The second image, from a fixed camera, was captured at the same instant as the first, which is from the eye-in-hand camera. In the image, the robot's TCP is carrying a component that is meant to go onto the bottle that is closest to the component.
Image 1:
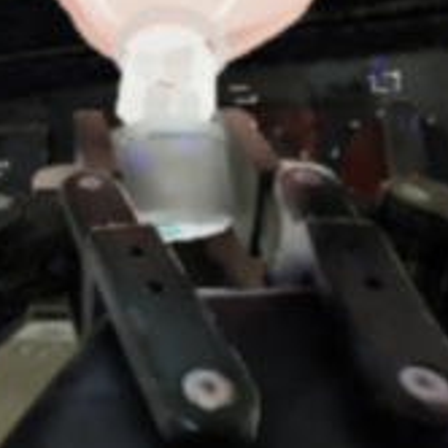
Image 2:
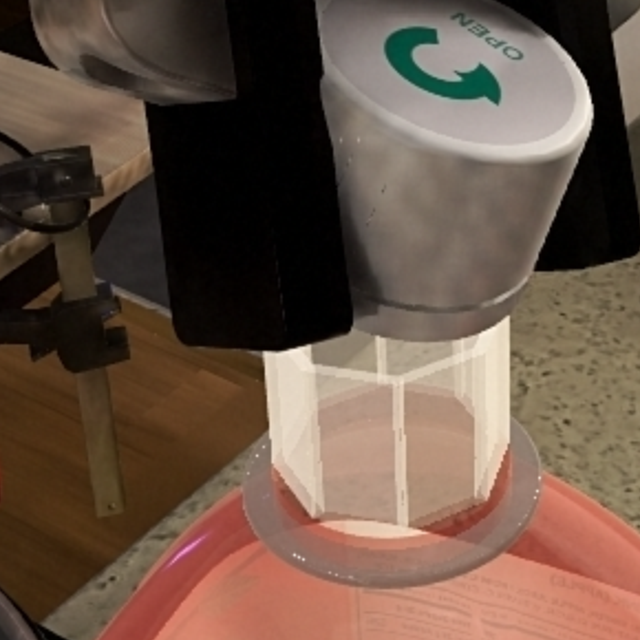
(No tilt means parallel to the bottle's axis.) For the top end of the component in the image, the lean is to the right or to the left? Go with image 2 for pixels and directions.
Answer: right
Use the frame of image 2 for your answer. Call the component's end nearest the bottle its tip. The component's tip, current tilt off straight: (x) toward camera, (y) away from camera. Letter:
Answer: y
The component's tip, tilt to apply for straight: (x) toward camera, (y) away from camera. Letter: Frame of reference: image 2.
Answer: x
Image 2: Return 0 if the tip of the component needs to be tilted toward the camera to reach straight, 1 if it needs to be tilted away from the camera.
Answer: 0
